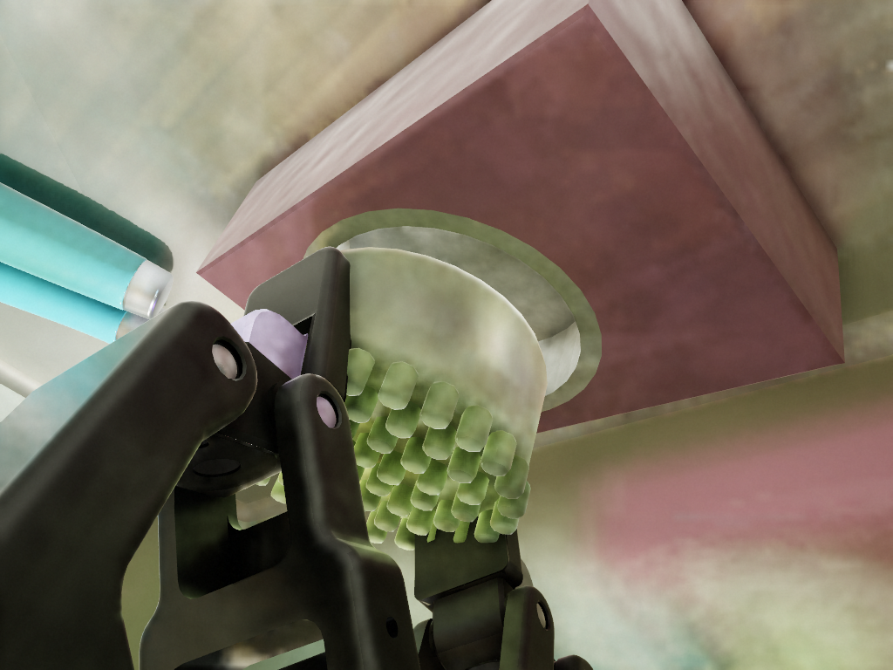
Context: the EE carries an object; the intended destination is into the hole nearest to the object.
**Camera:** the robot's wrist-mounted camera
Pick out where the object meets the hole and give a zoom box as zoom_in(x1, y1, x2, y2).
zoom_in(100, 20, 590, 510)
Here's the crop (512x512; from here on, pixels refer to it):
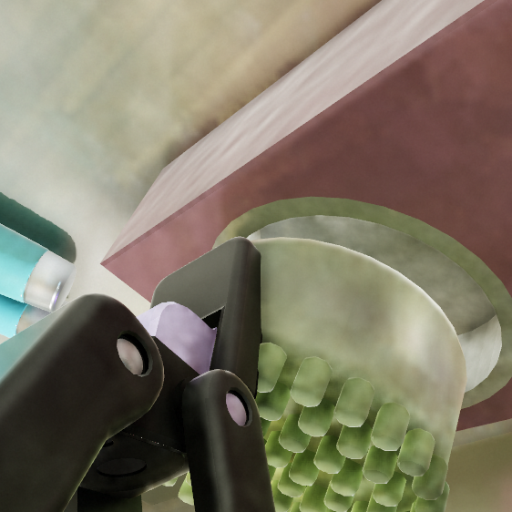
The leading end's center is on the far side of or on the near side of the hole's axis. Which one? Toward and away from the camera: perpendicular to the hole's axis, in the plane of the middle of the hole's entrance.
near side
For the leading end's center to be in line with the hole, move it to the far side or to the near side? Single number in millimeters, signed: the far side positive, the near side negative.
3.6
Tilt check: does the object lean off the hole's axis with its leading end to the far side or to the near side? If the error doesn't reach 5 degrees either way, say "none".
none
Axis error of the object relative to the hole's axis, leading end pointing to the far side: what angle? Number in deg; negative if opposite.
2
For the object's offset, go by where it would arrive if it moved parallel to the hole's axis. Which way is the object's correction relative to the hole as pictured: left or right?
Right
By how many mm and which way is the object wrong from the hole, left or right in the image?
5.5 mm left
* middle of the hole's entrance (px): (360, 321)
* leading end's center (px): (327, 335)
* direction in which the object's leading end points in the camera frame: [0.26, -0.74, 0.61]
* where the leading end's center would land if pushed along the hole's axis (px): (340, 304)
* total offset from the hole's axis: 6.6 mm
